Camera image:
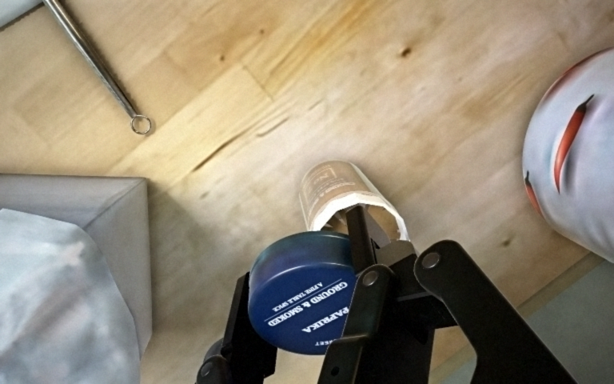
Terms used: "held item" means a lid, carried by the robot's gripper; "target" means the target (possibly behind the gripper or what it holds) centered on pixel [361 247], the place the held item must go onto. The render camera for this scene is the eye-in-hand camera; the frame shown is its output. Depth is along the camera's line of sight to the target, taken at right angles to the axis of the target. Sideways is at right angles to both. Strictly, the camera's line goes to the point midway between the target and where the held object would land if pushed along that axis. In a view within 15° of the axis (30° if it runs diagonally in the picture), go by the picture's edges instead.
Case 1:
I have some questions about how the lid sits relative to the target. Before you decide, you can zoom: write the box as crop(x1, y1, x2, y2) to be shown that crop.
crop(130, 34, 480, 384)
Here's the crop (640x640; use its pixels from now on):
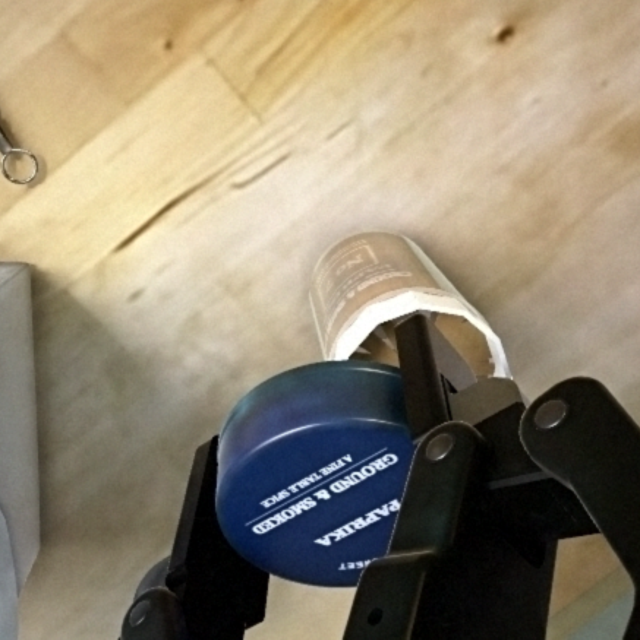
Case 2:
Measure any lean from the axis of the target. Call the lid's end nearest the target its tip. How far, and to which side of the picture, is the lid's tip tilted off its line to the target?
11° to the right
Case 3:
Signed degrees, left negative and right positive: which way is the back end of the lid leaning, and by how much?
-11°
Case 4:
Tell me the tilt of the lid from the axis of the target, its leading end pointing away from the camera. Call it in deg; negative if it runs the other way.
-21
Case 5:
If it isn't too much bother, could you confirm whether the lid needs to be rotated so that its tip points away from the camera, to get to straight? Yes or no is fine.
Yes
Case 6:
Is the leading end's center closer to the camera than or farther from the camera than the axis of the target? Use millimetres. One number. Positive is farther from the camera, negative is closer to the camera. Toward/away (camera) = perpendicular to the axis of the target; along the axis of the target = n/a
-10.2
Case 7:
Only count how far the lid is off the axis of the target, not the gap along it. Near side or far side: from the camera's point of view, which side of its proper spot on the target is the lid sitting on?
Near side
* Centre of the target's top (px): (424, 389)
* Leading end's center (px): (342, 451)
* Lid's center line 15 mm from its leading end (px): (345, 509)
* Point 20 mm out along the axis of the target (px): (440, 419)
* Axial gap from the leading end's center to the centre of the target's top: 38.7 mm
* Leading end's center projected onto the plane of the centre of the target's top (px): (327, 387)
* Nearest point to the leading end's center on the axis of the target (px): (459, 453)
